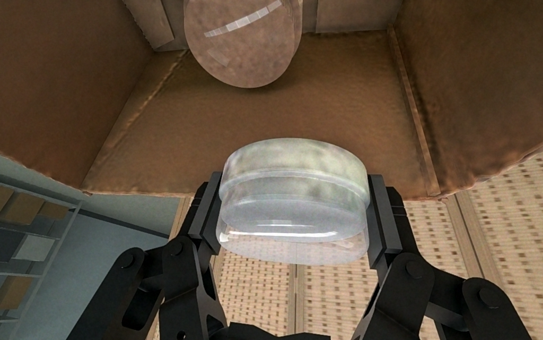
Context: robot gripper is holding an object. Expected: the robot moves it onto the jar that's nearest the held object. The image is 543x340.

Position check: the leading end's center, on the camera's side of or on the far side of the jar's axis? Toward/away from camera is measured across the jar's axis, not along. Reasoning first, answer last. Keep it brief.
Leading end at (292, 179), jar at (240, 44)
Gap along the axis ≈ 69.0 mm
Pushed straight on, it lands at (295, 87)
Its miss has a component of 34.5 px away from the camera
Scale that way ≈ 1.43 px/mm
Offset = 34.5 / 1.43 = 24.1 mm
=> far side
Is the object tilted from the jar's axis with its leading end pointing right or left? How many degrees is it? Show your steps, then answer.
Leading end at (292, 179)
30 mm back along its center line: (289, 238)
If it were straight, that would be at (290, 239)
The difference has a component of 1.1 px left
At about 2.19 px/mm, that's 1.1 / 2.19 = 0.5 mm
Its back end leans asin(0.5 / 30) = 1° that way, so its leading end points right
=> 1 deg right
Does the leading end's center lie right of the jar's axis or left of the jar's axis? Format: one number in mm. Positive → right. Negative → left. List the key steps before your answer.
Leading end at (292, 179), jar at (240, 44)
Gap along the axis ≈ 69.0 mm
Pushed straight on, it lands at (295, 87)
Its miss has a component of 60.1 px right
Scale that way ≈ 1.63 px/mm
Offset = 60.1 / 1.63 = 36.9 mm
=> +36.9
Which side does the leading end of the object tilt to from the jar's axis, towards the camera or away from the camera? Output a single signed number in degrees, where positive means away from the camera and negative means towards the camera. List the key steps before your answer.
Leading end at (292, 179)
30 mm back along its center line: (289, 238)
If it were straight, that would be at (290, 239)
The difference has a component of 0.1 px towards the camera
At about 0.61 px/mm, that's 0.1 / 0.61 = 0.2 mm
Its back end leans asin(0.2 / 30) = 0° that way
=> 0
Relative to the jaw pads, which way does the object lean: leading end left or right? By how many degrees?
1 deg left
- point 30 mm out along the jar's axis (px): (231, 80)
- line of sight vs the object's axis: 63 deg
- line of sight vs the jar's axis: 34 deg
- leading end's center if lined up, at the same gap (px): (216, 144)
